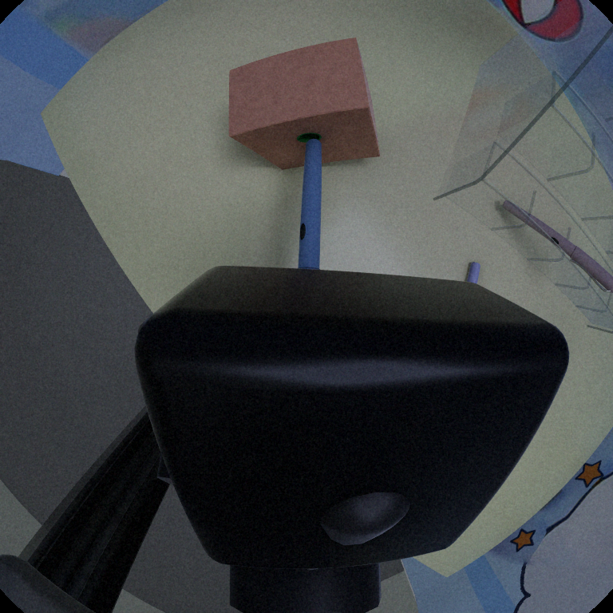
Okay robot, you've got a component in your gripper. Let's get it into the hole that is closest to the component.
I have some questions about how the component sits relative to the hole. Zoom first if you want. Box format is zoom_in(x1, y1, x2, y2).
zoom_in(260, 110, 360, 210)
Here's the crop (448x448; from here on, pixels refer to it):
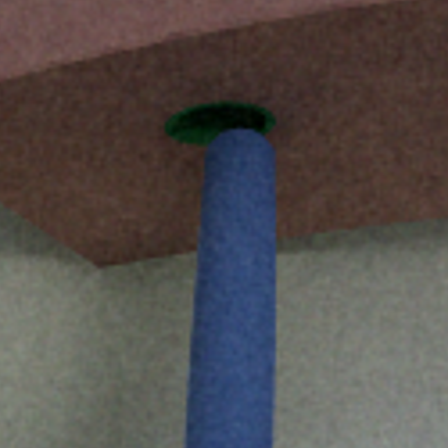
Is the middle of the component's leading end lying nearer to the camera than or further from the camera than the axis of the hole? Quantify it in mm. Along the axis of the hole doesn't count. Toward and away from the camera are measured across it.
Further, 1.9 mm
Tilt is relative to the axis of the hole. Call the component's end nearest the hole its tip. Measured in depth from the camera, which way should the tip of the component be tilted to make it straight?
Toward the camera
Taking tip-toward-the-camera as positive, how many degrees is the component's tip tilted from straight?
-12 degrees
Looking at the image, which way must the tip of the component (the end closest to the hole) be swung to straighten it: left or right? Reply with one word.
left
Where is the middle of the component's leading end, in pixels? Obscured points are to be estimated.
(240, 143)
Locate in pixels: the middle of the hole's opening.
(220, 124)
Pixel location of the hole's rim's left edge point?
(173, 128)
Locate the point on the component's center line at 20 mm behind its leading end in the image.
(236, 257)
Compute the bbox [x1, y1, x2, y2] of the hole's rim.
[173, 105, 266, 142]
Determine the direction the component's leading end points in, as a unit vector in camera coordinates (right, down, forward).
[0.04, -1.00, 0.04]
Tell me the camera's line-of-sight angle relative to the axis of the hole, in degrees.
66°
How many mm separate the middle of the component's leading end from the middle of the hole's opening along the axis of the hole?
2.4 mm
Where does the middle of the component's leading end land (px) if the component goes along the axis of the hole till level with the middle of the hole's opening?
(239, 128)
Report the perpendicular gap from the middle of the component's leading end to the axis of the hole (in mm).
3.3 mm
